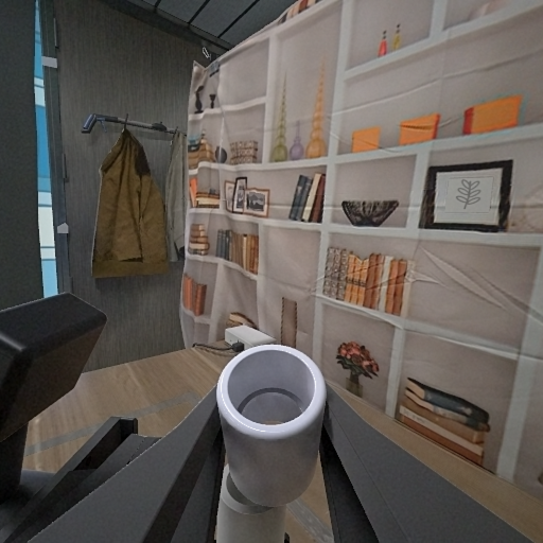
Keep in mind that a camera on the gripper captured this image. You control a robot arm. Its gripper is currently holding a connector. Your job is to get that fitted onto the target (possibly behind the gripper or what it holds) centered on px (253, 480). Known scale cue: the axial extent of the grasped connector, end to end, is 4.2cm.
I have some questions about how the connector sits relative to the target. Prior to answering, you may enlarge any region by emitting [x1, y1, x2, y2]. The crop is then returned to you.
[90, 263, 370, 543]
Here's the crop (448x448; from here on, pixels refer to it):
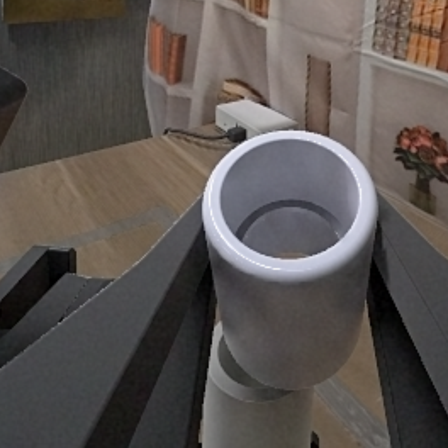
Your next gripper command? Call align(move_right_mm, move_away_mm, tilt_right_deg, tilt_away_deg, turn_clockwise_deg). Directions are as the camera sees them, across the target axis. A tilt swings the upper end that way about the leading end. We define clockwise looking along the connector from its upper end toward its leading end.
align(-6.9, -3.0, 3, 23, 0)
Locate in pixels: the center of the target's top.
(260, 347)
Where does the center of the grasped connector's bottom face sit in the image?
(291, 306)
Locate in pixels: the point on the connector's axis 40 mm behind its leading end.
(290, 198)
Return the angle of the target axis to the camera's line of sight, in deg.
46°
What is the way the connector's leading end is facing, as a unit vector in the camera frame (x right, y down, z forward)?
[0.01, 0.85, 0.53]
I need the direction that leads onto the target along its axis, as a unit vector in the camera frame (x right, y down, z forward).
[-0.04, 0.99, 0.15]
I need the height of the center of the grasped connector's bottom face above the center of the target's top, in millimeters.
8.5 mm
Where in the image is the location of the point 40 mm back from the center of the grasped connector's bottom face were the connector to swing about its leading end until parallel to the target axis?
(299, 147)
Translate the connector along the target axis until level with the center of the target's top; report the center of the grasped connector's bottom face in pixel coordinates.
(290, 338)
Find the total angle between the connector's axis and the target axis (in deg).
23°
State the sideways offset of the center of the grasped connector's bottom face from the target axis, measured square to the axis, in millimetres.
7.5 mm
